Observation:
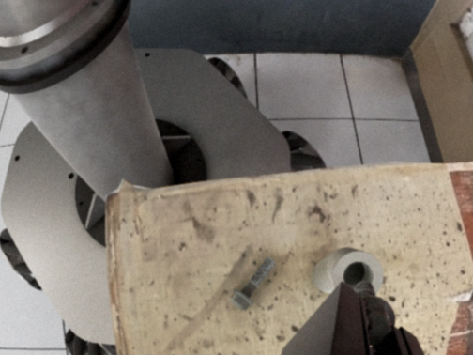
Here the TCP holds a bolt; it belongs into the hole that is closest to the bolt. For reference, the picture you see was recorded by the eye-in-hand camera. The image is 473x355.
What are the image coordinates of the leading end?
(364, 290)

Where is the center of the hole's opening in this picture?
(358, 276)

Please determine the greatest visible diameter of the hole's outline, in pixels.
30

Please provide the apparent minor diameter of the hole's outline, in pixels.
29

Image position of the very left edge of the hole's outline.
(343, 276)

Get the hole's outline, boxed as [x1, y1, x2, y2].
[343, 261, 373, 291]

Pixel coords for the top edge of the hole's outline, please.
(358, 261)

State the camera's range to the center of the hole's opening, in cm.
16.1 cm

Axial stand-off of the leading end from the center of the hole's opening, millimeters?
Hard to tell from nearly end-on: probably 18 to 35 mm. A look from the side would help.

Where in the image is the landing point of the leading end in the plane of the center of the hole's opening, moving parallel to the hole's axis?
(354, 281)

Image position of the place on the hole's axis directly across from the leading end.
(368, 284)

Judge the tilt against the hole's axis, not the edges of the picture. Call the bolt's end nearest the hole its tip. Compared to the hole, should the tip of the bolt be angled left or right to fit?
Left.

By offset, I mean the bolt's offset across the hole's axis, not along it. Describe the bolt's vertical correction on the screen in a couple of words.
Move it up

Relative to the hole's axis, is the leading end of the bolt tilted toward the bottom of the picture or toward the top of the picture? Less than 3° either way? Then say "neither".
up
